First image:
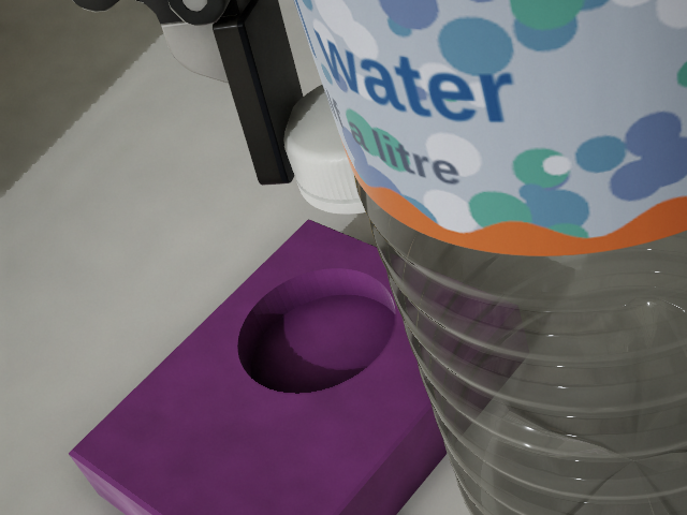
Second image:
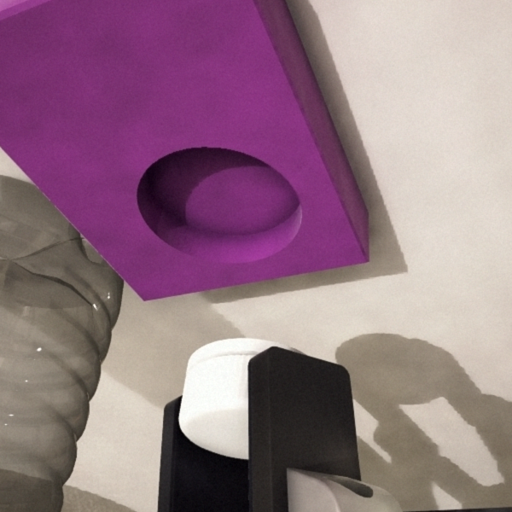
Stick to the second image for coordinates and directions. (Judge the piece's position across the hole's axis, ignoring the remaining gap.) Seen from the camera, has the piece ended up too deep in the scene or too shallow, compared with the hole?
Too deep
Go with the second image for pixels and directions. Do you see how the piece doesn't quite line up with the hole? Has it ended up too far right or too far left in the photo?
It's ended up too far right.
